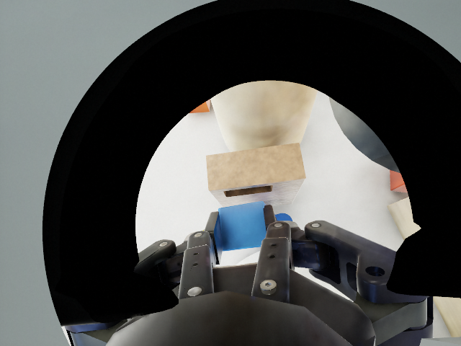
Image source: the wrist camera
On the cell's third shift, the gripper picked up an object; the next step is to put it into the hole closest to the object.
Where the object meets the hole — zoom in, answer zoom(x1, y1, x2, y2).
zoom(190, 160, 310, 280)
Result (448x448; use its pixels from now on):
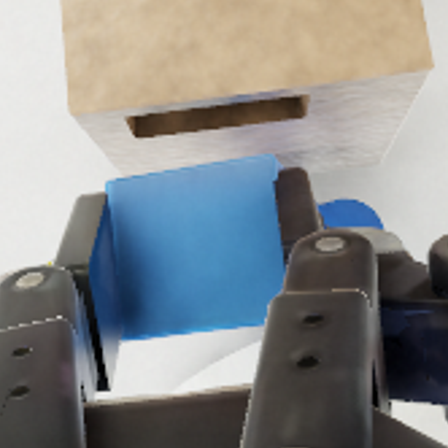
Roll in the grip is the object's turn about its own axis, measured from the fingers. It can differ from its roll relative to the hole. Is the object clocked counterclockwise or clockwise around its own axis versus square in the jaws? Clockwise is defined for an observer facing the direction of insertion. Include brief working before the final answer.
Across its leading end, its midline runs from [114, 183] to [279, 157]
Square in the fingers, that would run from [111, 182] to [280, 159]
So it's rolled about 8° counterclockwise
Answer: Counterclockwise
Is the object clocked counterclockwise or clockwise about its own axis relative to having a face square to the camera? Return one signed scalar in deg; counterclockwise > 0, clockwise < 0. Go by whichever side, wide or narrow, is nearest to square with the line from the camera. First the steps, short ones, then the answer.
Across its leading end, its midline runs from [114, 183] to [279, 157]
Square to the camera, that would run from [110, 181] to [280, 160]
So it's rolled about 12° counterclockwise
Answer: 12
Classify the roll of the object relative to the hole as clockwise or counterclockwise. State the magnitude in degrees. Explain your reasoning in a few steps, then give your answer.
Across its leading end, its midline runs from [114, 183] to [279, 157]
Matched to the hole, that would run from [111, 182] to [280, 159]
So it's rolled about 9° counterclockwise
Answer: 9° counterclockwise
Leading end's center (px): [195, 170]
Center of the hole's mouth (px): [218, 117]
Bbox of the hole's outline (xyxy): [121, 93, 310, 139]
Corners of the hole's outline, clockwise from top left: [121, 117], [310, 93], [307, 118], [135, 139]
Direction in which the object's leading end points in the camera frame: [-0.11, -0.95, 0.29]
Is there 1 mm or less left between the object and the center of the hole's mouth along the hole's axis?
No
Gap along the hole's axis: 11.9 mm
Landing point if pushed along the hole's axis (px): [188, 111]
